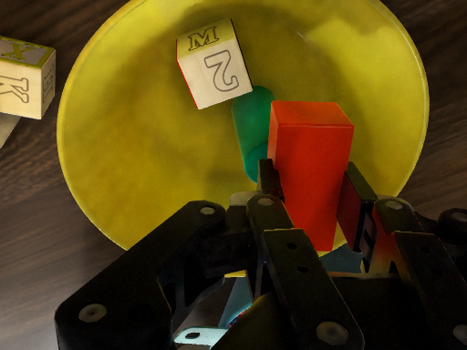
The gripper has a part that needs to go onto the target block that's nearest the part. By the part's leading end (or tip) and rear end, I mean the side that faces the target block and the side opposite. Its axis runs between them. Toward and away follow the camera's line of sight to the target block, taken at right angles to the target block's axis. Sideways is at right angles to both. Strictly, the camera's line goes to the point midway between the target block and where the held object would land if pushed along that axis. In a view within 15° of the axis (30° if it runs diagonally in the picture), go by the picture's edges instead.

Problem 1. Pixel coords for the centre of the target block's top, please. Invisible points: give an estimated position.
(272, 164)
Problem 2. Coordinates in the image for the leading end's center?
(296, 162)
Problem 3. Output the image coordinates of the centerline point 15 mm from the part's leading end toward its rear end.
(301, 176)
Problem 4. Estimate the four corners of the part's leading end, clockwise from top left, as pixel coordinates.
(271, 99), (336, 101), (319, 215), (262, 214)
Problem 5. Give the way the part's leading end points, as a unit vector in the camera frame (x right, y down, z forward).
[0.00, -0.47, 0.89]
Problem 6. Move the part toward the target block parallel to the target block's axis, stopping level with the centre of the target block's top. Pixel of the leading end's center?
(293, 152)
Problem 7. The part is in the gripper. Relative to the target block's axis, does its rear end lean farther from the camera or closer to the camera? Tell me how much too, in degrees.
12° closer
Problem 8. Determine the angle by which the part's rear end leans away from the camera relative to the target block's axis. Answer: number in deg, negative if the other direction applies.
-12
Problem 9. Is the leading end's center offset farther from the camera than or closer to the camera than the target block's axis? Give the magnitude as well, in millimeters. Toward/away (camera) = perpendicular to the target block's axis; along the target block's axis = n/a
3.0 mm closer
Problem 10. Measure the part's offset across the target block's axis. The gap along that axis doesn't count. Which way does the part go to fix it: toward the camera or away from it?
Away from the camera, 3.0 mm.
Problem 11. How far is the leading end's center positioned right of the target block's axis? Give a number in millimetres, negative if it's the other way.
11.4
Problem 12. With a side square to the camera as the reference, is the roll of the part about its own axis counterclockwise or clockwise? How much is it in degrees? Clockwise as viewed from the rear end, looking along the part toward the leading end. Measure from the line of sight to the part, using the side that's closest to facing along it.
22° clockwise
